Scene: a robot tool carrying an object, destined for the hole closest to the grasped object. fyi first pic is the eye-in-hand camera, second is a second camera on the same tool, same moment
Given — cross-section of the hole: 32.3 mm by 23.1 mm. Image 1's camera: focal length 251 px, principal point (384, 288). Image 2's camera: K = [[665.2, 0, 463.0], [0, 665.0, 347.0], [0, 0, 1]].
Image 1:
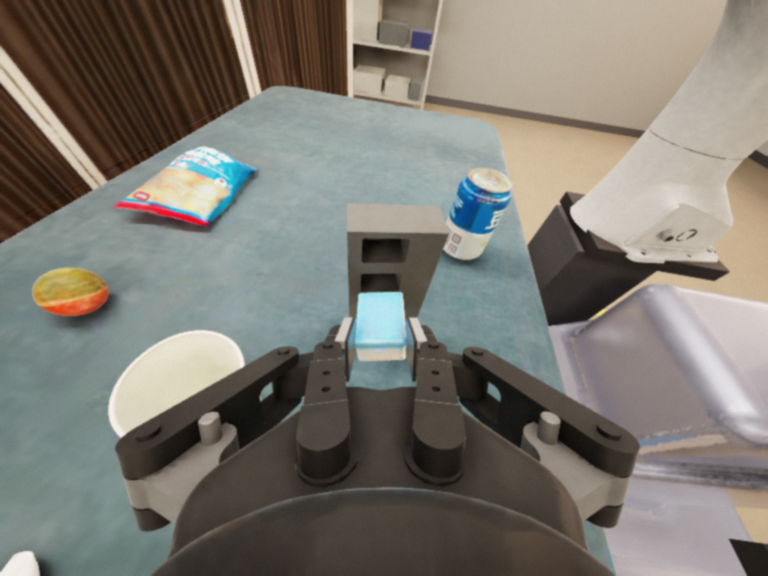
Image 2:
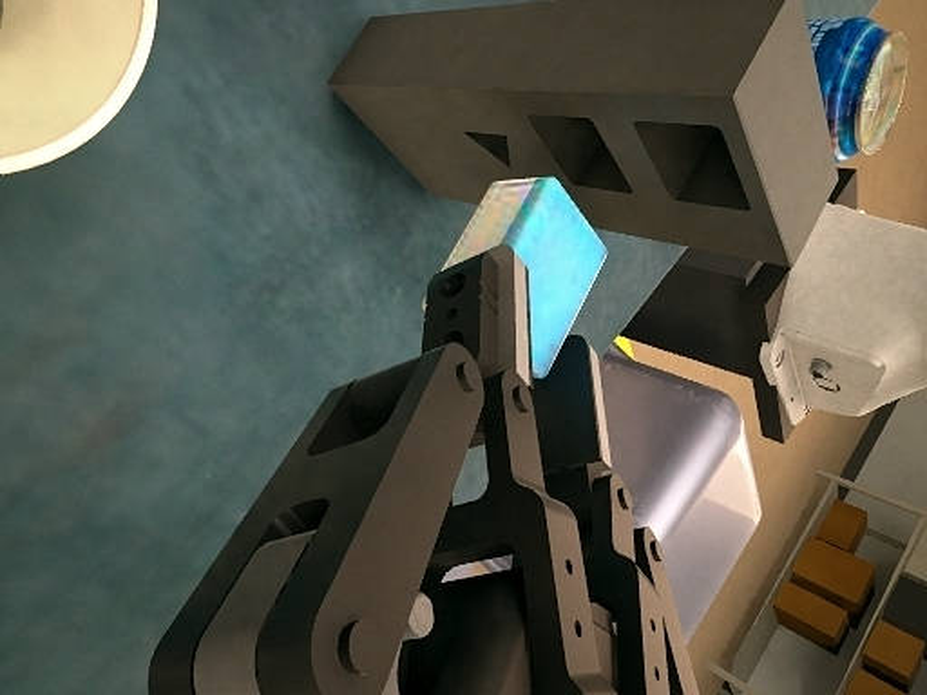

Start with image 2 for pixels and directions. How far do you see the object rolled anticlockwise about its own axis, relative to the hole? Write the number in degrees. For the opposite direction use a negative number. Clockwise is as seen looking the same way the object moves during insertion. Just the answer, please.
+6.8
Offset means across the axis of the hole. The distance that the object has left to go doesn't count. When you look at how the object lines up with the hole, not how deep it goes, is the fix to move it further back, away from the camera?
Yes
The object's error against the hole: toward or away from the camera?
Toward
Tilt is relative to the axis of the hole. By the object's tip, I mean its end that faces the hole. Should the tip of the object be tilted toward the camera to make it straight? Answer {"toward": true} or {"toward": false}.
{"toward": true}
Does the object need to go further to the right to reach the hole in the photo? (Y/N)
N
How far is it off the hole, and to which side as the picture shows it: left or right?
1.7 mm to the right
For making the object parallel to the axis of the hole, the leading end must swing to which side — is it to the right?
yes
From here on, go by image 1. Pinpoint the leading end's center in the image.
(381, 301)
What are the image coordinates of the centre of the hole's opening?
(380, 283)
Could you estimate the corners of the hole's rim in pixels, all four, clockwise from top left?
(361, 273), (402, 273), (398, 291), (360, 291)
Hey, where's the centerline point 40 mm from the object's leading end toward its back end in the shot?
(381, 349)
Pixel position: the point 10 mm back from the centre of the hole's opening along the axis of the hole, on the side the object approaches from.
(381, 292)
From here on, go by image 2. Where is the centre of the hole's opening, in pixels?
(580, 154)
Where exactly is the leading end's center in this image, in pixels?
(552, 215)
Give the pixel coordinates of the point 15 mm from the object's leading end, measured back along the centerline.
(528, 258)
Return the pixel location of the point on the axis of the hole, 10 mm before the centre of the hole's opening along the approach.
(563, 183)
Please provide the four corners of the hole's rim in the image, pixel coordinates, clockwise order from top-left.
(523, 113), (590, 118), (634, 194), (572, 184)
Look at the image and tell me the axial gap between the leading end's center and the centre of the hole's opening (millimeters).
21.4 mm
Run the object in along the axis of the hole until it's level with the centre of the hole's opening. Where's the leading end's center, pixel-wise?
(589, 151)
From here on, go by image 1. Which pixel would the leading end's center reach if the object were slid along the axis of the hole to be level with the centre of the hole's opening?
(378, 279)
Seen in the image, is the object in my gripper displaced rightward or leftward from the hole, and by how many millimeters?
Leftward, 1.3 mm
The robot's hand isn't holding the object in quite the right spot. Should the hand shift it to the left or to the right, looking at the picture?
It should shift it to the right.
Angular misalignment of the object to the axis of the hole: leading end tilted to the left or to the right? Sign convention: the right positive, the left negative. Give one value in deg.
+3.9
